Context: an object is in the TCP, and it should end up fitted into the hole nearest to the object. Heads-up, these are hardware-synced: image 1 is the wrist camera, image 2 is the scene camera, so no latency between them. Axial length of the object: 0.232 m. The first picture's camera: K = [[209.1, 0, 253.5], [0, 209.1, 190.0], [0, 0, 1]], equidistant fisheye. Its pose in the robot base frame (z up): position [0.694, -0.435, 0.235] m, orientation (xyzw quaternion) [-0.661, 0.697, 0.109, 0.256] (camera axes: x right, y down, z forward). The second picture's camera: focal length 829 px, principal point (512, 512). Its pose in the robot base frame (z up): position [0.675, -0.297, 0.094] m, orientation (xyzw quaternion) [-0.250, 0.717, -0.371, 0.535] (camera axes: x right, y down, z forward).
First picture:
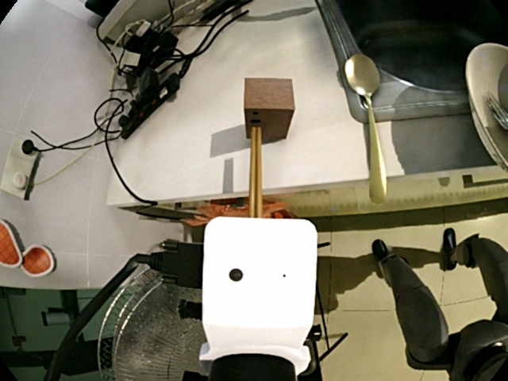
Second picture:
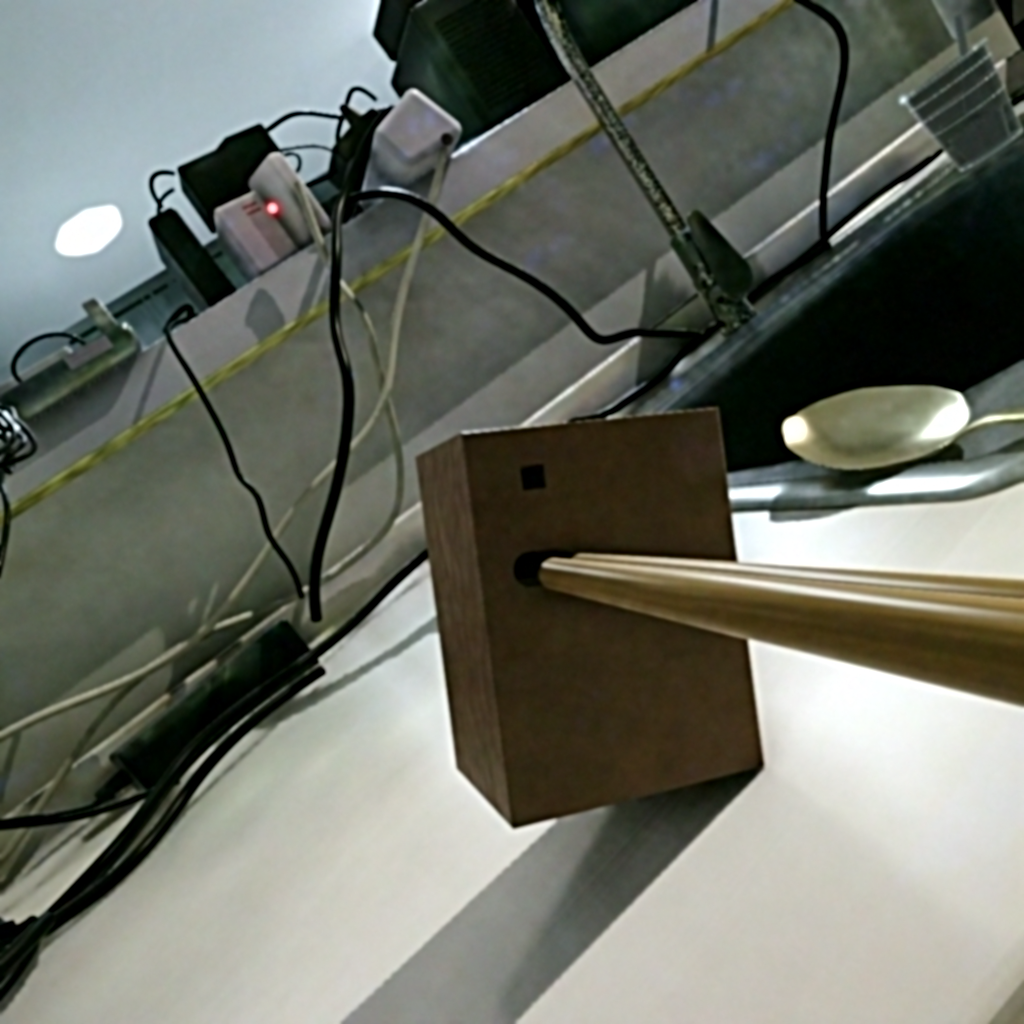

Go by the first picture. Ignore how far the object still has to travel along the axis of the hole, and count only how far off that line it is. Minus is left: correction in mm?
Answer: -1 mm
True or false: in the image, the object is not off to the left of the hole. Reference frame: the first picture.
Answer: True
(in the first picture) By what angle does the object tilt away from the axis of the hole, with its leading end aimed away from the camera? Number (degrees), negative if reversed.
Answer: -1
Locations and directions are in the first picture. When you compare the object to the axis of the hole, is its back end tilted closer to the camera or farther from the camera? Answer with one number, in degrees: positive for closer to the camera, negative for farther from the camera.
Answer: -1
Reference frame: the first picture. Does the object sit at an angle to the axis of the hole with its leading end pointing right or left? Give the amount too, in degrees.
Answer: 0°
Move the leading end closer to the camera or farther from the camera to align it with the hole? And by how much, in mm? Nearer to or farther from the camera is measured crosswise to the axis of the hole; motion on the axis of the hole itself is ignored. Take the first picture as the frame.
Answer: 1 mm closer
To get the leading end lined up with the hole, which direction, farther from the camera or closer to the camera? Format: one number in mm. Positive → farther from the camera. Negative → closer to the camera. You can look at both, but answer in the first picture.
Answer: -1
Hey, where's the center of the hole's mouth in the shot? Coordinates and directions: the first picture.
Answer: (255, 121)
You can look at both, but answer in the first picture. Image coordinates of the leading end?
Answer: (256, 128)
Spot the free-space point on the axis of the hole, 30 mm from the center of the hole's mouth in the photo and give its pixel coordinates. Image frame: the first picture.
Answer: (255, 145)
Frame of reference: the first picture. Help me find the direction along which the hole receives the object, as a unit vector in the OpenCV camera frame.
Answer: [0.00, -0.98, 0.21]
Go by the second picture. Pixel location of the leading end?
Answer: (566, 571)
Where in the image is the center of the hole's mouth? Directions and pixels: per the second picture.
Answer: (544, 567)
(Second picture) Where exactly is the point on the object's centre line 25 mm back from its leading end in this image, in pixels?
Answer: (629, 580)
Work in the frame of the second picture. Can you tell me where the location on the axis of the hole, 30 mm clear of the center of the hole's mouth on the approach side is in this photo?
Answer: (614, 572)
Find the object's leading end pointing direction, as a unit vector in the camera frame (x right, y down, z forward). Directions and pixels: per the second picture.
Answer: [-0.30, 0.02, 0.95]
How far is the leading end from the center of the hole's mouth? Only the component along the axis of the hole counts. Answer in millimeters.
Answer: 9 mm
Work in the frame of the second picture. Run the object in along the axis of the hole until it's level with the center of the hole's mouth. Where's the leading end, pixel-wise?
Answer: (548, 569)
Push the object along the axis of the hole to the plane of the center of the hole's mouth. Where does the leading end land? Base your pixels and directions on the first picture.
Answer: (256, 121)
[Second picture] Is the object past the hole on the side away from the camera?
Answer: Yes
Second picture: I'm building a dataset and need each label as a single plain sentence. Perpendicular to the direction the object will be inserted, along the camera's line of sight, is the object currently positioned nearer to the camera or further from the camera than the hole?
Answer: It is positioned further from the camera.
